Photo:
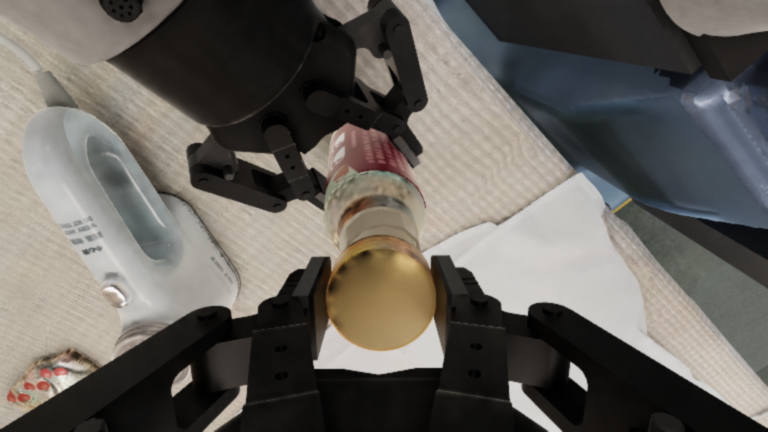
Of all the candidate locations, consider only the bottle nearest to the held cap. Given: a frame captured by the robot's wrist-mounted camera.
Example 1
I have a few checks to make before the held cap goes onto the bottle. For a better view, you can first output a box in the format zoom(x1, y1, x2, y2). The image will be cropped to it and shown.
zoom(310, 200, 460, 350)
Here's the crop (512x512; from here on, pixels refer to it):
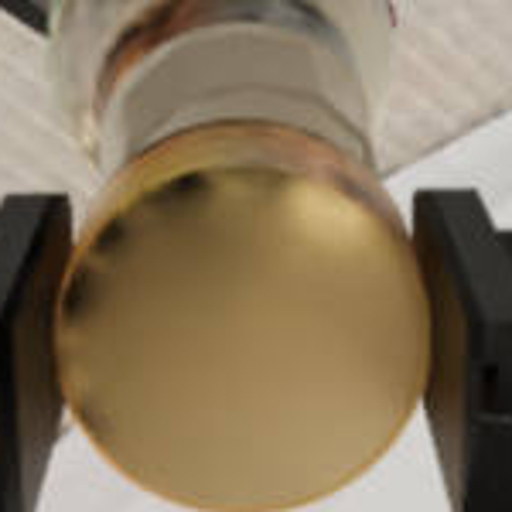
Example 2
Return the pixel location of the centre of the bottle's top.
[247, 200]
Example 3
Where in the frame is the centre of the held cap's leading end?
[243, 282]
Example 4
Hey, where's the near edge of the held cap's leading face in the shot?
[218, 118]
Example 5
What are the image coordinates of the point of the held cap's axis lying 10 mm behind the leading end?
[242, 317]
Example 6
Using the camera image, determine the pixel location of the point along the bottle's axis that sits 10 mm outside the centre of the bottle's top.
[255, 246]
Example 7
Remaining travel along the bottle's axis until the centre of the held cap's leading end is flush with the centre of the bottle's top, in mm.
14.6 mm
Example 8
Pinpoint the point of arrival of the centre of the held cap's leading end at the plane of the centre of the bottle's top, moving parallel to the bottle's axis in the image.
[232, 214]
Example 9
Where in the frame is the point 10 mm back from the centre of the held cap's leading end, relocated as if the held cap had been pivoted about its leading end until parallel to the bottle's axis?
[252, 336]
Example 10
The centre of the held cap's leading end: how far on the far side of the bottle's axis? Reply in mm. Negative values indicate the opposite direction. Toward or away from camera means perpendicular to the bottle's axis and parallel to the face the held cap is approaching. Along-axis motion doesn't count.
1.7
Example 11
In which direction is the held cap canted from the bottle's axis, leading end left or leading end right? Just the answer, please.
Right
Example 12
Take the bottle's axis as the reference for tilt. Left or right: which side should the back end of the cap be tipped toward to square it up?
Right
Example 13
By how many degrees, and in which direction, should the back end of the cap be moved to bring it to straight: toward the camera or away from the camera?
15°, away from the camera
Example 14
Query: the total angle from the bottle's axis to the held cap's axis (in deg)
15
